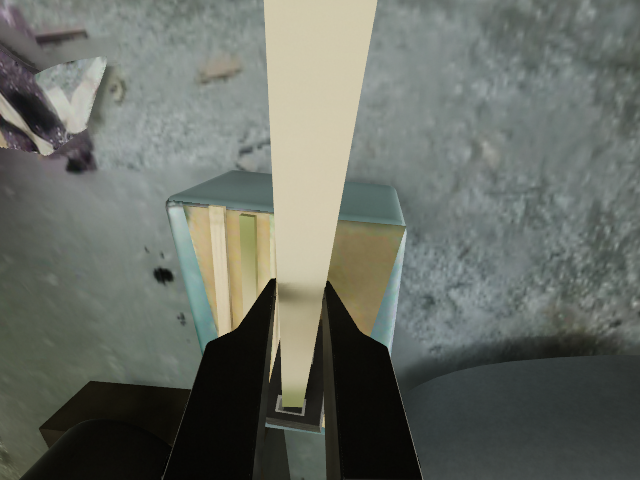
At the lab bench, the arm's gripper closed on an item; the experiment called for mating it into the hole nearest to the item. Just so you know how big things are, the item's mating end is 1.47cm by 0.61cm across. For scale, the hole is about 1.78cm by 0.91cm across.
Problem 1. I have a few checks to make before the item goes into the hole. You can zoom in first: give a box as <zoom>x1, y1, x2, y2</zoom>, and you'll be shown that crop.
<zoom>250, 370, 350, 470</zoom>
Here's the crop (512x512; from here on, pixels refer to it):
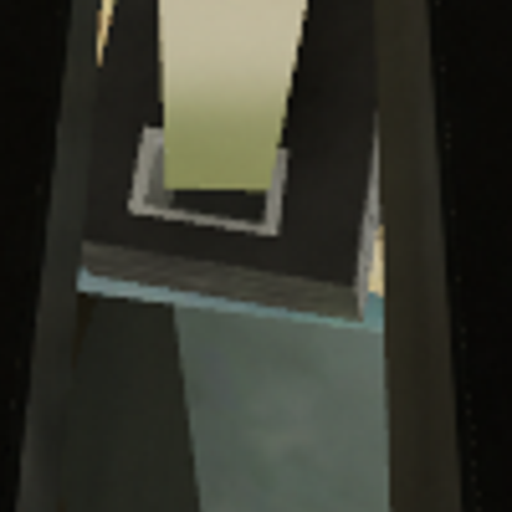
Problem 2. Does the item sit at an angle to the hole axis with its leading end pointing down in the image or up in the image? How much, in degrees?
Up, 0.5 degrees
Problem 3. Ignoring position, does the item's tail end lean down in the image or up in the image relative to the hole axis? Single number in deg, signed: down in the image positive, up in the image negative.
0.5
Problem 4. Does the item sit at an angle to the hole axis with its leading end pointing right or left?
Left
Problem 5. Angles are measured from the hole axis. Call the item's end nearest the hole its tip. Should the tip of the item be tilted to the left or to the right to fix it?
The tip should be tilted to the right.
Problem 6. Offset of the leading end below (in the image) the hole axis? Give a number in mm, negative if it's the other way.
0
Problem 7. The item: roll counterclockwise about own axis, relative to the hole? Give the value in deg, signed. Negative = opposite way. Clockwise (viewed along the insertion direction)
8.8
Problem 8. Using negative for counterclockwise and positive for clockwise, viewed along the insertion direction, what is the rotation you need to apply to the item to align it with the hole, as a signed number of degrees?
+8.8°
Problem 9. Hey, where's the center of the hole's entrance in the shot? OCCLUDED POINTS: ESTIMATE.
[209, 180]
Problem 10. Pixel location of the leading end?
[217, 166]
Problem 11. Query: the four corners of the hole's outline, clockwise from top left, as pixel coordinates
[156, 136], [275, 155], [263, 225], [141, 205]
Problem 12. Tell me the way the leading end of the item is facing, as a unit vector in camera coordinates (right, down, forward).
[-0.09, 0.63, 0.77]
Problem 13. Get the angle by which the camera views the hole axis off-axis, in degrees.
13.7 degrees
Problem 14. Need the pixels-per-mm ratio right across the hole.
6.9
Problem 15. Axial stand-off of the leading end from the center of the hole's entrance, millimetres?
Can't tell exactly from nearly end-on: probably 1 to 29 mm. A side view would help.
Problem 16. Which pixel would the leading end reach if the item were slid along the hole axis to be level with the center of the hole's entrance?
[222, 178]
